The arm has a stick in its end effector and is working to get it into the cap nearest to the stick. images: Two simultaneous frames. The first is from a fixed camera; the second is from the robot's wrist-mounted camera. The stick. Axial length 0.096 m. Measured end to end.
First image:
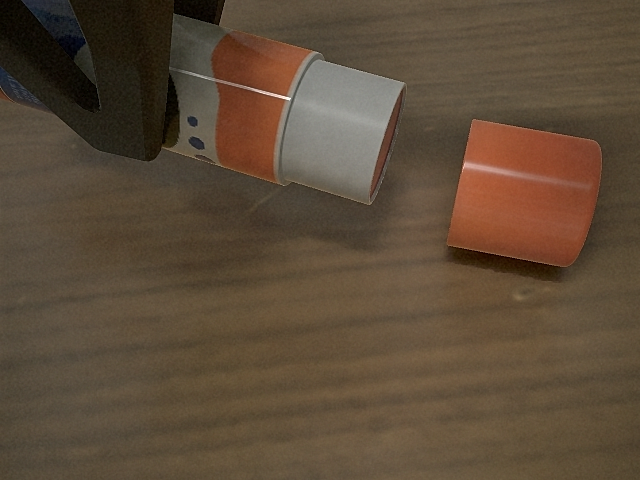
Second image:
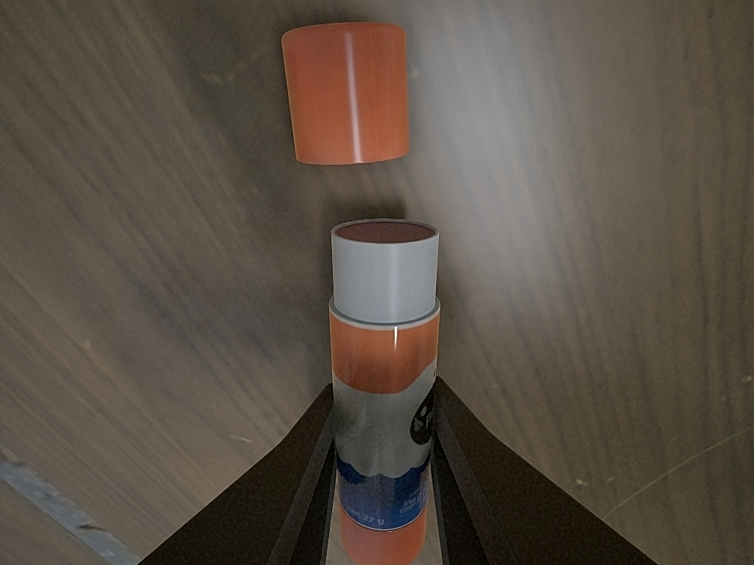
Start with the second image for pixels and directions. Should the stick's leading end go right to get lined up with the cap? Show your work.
Leading end at (385, 229), cap at (353, 154)
Gap along the axis ≈ 14.6 mm
Pushed straight in, it lands at (381, 163)
Its miss has a component of 28.1 px right
Scale that way ≈ 4.42 px/mm
Offset = 28.1 / 4.42 = 6.4 mm
So: No
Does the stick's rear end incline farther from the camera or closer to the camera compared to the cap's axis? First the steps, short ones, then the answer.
Leading end at (385, 229)
50 mm back along its center line: (383, 409)
If it were straight, that would be at (392, 397)
The difference has a component of 12.5 px closer to the camera
At about 2.61 px/mm, that's 12.5 / 2.61 = 4.8 mm
Its rear end leans asin(4.8 / 50) = 6° that way, so its leading end points farther from the camera
So: Closer
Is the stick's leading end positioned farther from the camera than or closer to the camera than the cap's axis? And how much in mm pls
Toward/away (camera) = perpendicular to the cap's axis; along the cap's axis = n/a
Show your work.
The second image: leading end at (385, 229), cap at (353, 154)
The first image: leading end at (388, 145), cap at (459, 182)
Let g be the gap along the axis, d the offset away from the second image's camera, and s the offset to the right in the second image
s ≈ 6.4 mm
In the second image it looks 16.5 mm out along the axis: 0.99 g - 0.14 d = 16.5
In the first image it looks -4.6 mm across the axis (down is positive): 0.65 d + 0.76 s = -4.6
Solving: g = 14.6 mm, d = -14.6 mm
So: Closer, 14.6 mm
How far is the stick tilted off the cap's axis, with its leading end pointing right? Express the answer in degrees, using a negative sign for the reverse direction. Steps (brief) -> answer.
Leading end at (385, 229)
50 mm back along its center line: (383, 409)
If it were straight, that would be at (392, 397)
The difference has a component of 10.2 px left
At about 3.59 px/mm, that's 10.2 / 3.59 = 2.8 mm
Its rear end leans asin(2.8 / 50) = 3° that way, so its leading end points right
So: 3
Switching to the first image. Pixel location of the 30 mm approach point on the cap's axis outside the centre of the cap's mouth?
(325, 158)
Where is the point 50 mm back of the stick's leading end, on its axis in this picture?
(156, 78)
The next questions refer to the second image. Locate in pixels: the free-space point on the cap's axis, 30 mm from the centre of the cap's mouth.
(361, 266)
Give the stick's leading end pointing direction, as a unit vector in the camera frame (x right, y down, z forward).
[0.00, -0.93, -0.36]
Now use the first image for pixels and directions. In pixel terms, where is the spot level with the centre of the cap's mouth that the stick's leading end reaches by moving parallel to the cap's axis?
(463, 158)
